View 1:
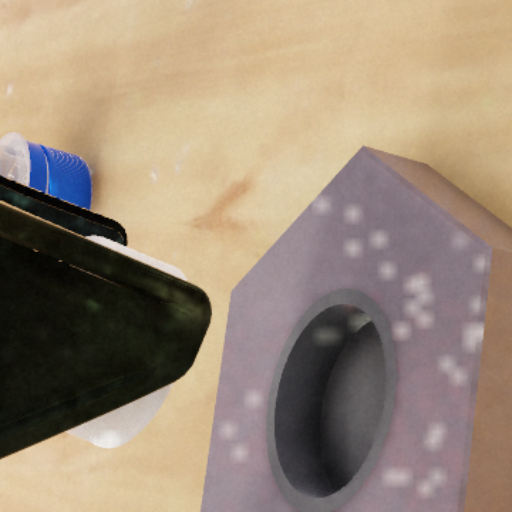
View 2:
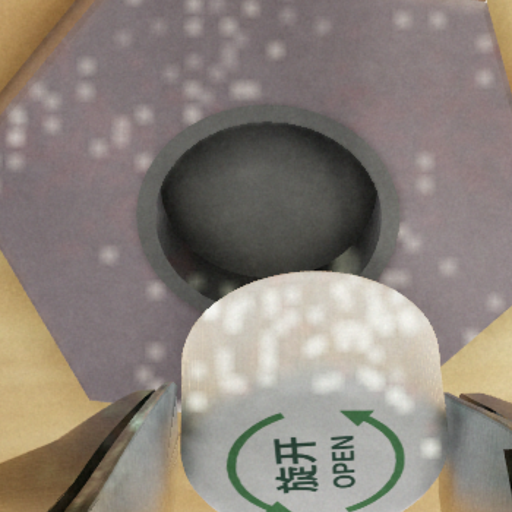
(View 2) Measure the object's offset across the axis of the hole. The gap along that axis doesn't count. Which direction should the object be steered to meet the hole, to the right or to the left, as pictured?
It should be steered to the left.
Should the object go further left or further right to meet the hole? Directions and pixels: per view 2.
left
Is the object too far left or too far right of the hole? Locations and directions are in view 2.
right
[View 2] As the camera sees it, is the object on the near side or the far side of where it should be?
the near side
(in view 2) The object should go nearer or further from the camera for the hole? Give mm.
Further, 0.7 mm.
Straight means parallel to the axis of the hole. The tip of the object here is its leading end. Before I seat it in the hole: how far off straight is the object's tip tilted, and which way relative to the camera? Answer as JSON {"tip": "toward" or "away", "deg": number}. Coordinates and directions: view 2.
{"tip": "toward", "deg": 9}
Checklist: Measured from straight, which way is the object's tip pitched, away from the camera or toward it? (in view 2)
The tip is pitched 9° toward the camera.
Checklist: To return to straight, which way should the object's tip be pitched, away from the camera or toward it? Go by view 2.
The tip should be pitched 9° away from the camera.
